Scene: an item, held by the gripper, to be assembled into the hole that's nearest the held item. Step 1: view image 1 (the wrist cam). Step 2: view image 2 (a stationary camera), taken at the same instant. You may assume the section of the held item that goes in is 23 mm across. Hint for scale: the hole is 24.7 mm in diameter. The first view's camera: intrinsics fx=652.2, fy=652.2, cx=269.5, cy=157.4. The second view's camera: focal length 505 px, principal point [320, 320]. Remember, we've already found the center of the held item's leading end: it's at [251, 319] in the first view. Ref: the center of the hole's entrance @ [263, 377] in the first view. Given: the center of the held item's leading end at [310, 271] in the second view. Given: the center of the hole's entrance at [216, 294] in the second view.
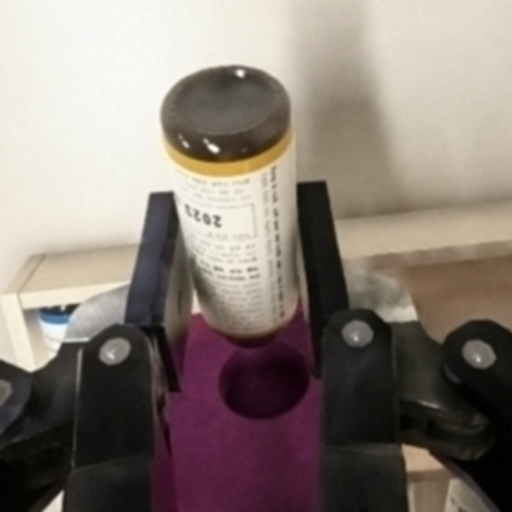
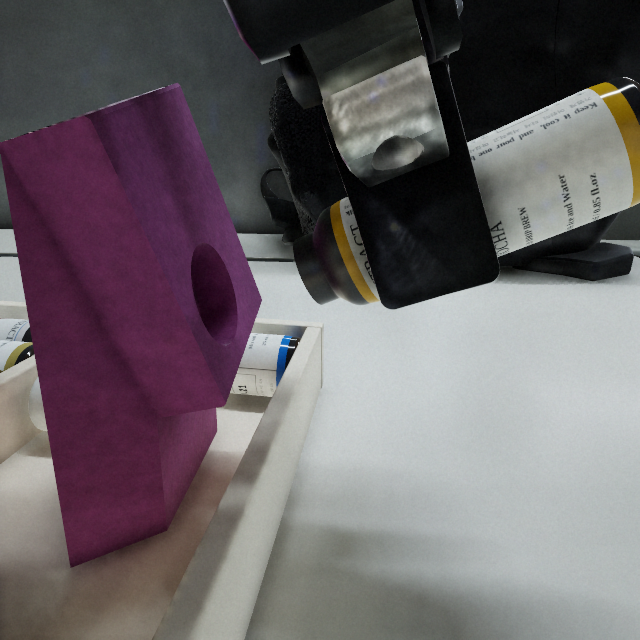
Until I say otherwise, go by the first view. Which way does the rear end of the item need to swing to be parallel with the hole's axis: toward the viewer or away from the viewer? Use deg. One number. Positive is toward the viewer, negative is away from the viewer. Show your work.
If it were straight, the item would be seen about 42° from end-on
It's seen about 32° from end-on
Its rear end leans 42 - 32 = 10° toward the viewer, so its leading end points away from the viewer
So: -10

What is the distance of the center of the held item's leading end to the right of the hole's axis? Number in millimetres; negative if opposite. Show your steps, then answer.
Leading end at [251, 319], hole at [263, 377]
Gap along the axis ≈ 23.2 mm
Pushed straight in, it lands at [263, 378]
Its miss has a component of 0.5 px to the left
Scale that way ≈ 3.76 px/mm
Offset = 0.5 / 3.76 = 0.1 mm
So: -0.1
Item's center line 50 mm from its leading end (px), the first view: [234, 179]
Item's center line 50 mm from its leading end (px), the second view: [534, 178]
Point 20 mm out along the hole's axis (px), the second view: [296, 275]
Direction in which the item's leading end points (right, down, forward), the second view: [-0.89, 0.34, 0.30]
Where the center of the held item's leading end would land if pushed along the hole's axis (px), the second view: [216, 293]

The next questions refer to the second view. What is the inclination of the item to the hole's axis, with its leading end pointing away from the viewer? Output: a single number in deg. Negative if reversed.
6
